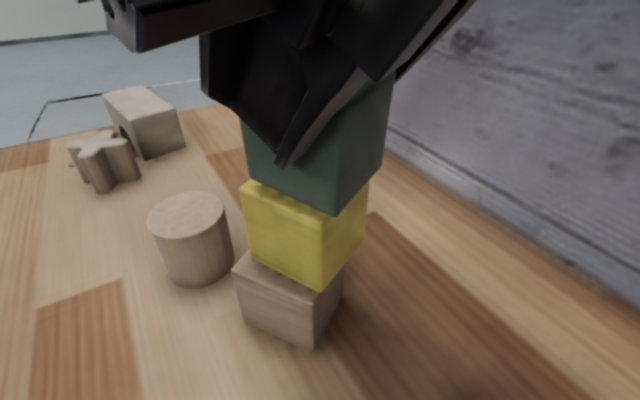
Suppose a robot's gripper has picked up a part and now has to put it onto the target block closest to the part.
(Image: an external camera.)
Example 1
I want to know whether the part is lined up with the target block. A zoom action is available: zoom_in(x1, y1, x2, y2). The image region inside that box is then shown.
zoom_in(190, 40, 450, 300)
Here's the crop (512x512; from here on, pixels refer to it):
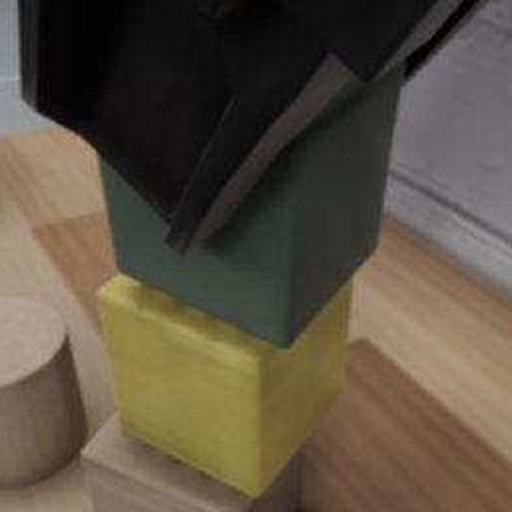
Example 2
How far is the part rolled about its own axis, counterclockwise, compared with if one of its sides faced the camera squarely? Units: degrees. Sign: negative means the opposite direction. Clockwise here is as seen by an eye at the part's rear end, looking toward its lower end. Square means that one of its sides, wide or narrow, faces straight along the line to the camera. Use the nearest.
-33.6
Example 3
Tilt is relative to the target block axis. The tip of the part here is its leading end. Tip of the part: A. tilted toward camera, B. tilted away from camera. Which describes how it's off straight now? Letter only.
B
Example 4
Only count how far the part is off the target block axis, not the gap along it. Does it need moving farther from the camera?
Yes.
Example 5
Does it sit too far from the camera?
No.
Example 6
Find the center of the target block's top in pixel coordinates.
(229, 272)
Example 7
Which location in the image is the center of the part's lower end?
(250, 258)
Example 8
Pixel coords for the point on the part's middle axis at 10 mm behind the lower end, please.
(251, 196)
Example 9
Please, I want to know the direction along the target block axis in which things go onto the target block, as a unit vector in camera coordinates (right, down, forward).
[0.01, 0.80, 0.61]
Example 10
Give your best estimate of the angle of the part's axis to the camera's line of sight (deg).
53.1
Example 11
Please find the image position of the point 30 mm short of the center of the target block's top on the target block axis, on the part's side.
(220, 62)
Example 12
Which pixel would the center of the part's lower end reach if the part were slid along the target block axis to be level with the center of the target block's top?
(251, 280)
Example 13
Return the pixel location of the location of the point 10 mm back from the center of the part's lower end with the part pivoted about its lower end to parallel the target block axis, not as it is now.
(249, 193)
